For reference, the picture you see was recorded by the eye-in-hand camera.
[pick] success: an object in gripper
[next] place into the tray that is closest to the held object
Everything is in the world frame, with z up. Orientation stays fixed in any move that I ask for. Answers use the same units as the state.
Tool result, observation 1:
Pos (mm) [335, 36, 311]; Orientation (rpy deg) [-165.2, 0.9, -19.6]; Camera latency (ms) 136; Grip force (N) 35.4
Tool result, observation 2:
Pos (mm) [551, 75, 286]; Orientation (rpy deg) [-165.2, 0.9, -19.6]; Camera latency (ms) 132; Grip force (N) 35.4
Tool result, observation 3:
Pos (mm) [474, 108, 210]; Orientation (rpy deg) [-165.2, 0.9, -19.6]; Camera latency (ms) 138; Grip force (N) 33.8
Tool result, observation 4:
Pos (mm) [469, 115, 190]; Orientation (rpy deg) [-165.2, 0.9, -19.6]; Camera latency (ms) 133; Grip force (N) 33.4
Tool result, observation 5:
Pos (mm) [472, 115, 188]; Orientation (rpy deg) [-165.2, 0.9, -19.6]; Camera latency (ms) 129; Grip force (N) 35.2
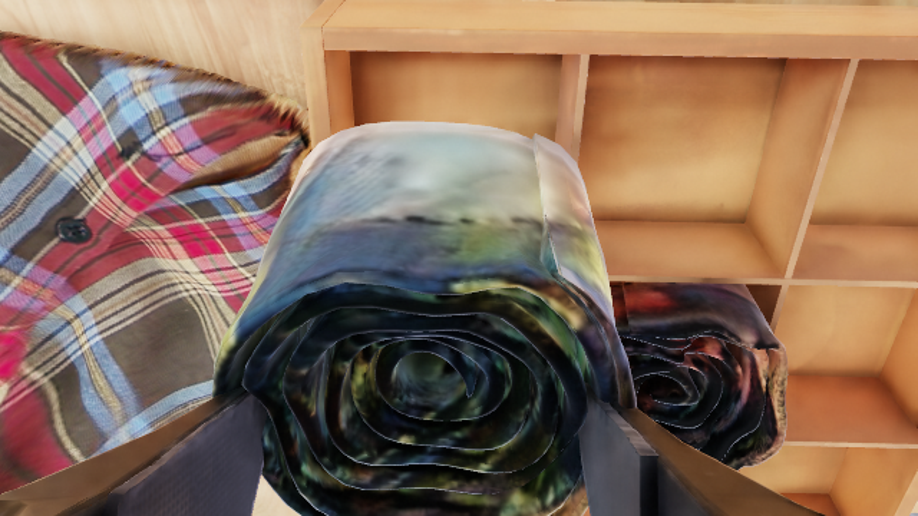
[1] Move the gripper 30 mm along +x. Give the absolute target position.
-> [502, 115, 188]
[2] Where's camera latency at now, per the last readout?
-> 129 ms
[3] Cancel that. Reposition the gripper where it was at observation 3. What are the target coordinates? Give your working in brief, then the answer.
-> Now at [472, 115, 188]
Move by [2, -7, 22]
x: 472 + 2 = 474
y: 115 - 7 = 108
z: 188 + 22 = 210
=> [474, 108, 210]
